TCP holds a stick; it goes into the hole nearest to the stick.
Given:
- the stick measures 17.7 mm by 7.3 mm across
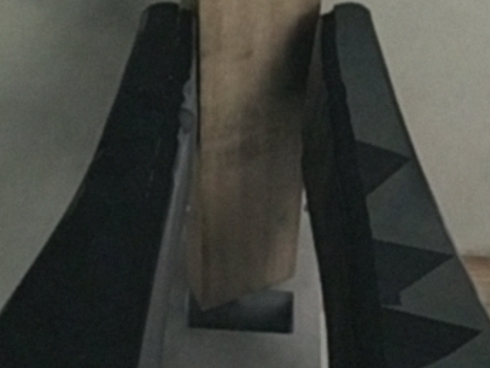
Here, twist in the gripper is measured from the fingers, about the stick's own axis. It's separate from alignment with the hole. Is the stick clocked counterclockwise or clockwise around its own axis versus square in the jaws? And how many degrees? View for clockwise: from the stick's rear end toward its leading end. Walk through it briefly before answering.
Across its leading end, its midline runs from [193, 296] to [286, 261]
Square in the fingers, that would run from [190, 277] to [292, 280]
So it's rolled about 25° counterclockwise
Final answer: counterclockwise, 25°

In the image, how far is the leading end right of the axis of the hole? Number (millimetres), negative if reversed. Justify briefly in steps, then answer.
Leading end at [241, 278], hole at [239, 309]
Gap along the axis ≈ 6.4 mm
Pushed straight in, it lands at [240, 301]
Its miss has a component of 0.2 px right
Scale that way ≈ 5.64 px/mm
Offset = 0.2 / 5.64 = 0.0 mm
Final answer: 0.0

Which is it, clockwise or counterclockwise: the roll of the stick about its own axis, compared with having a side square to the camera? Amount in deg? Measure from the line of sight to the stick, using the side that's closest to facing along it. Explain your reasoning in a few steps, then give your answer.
Across its leading end, its midline runs from [193, 296] to [286, 261]
Square to the camera, that would run from [190, 277] to [292, 280]
So it's rolled about 26° counterclockwise
Final answer: counterclockwise, 26°

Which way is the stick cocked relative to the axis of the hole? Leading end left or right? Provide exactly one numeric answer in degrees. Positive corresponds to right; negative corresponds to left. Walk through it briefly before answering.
Leading end at [241, 278]
50 mm back along its center line: [249, 61]
If it were straight, that would be at [253, 55]
The difference has a component of 3.4 px left
At about 7.12 px/mm, that's 3.4 / 7.12 = 0.5 mm
Its rear end leans asin(0.5 / 50) = 1° that way, so its leading end points right
Final answer: 1

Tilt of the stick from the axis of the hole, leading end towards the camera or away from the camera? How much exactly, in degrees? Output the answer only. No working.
away, 1°

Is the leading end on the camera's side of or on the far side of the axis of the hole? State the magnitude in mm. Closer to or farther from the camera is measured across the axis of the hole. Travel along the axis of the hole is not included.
far side, 1.6 mm

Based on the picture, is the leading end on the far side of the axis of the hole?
yes

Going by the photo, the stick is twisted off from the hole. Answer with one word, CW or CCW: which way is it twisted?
CCW
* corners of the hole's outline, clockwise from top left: [187, 284], [293, 291], [293, 334], [182, 327]
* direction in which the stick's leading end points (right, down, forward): [-0.04, 0.80, 0.60]
